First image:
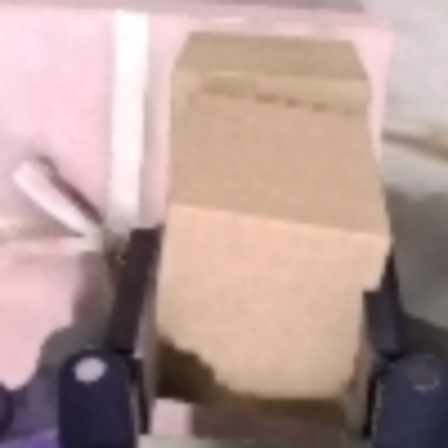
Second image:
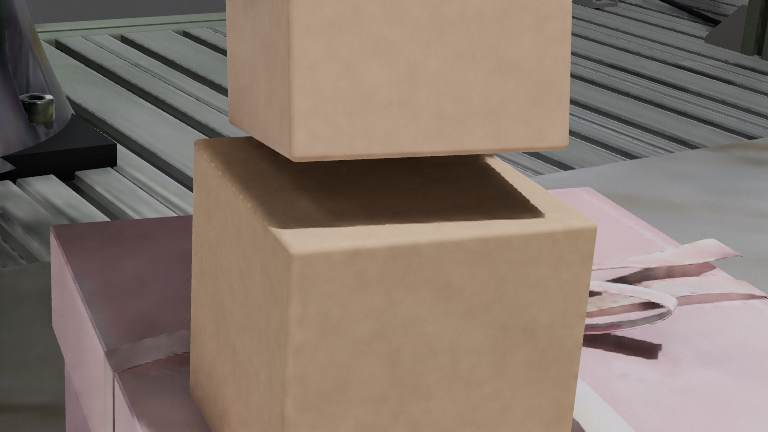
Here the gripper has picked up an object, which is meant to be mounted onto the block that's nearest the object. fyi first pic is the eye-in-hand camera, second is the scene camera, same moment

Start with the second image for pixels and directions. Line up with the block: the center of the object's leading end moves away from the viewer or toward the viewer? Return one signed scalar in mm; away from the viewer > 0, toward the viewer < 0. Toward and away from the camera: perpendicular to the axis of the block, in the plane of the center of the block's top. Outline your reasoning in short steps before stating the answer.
The second image: leading end at [385, 136], block at [383, 177]
The first image: leading end at [263, 190], block at [264, 178]
Let g be the gap along the axis, d the offset away from the second image's camera, and s the offset to the right in the second image
s ≈ -0.2 mm
In the second image it looks 6.4 mm out along the axis: 0.95 g + 0.31 d = 6.4
In the first image it looks 3.1 mm out along the axis: 0.36 g + 0.83 d - 0.42 s = 3.1
Solving: g = 6.5 mm, d = 0.8 mm
So: -0.8

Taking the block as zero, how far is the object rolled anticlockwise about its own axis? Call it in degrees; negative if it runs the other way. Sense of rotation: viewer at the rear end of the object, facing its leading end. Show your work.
Across its leading end, its midline runs from [255, 141] to [507, 131]
Matched to the block, that would run from [259, 143] to [501, 130]
So it's rolled about 6° clockwise
So: -6

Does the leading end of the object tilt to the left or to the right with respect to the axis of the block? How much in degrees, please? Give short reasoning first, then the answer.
Leading end at [385, 136]
20 mm back along its center line: [385, 8]
If it were straight, that would be at [393, 11]
The difference has a component of 9.1 px to the left
At about 6.49 px/mm, that's 9.1 / 6.49 = 1.4 mm
Its rear end leans asin(1.4 / 20) = 4° that way, so its leading end points to the right
So: right, 4°

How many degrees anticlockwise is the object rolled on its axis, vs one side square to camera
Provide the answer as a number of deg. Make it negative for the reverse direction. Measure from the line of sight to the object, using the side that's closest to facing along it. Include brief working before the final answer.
Across its leading end, its midline runs from [255, 141] to [507, 131]
Square to the camera, that would run from [253, 136] to [516, 136]
So it's rolled about 17° anticlockwise
So: 17

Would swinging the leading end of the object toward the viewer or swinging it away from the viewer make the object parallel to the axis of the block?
away

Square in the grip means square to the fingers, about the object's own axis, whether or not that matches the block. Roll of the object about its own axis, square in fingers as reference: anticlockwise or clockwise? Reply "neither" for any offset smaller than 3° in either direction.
clockwise

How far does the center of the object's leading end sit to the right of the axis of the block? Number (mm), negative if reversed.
-0.2

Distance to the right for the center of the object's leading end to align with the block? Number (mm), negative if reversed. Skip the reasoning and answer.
0.2
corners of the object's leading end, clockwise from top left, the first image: [191, 89], [369, 116], [327, 281], [167, 257]
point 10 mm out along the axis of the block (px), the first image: [263, 193]
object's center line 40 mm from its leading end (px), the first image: [259, 296]
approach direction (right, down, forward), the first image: [0.05, -0.32, 0.95]
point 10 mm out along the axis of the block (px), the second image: [387, 116]
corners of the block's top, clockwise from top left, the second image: [191, 137], [452, 124], [603, 223], [289, 250]
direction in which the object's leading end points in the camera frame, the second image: [0.00, 0.98, 0.18]
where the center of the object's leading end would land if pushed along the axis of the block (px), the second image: [382, 175]
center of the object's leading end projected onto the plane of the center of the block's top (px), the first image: [263, 180]
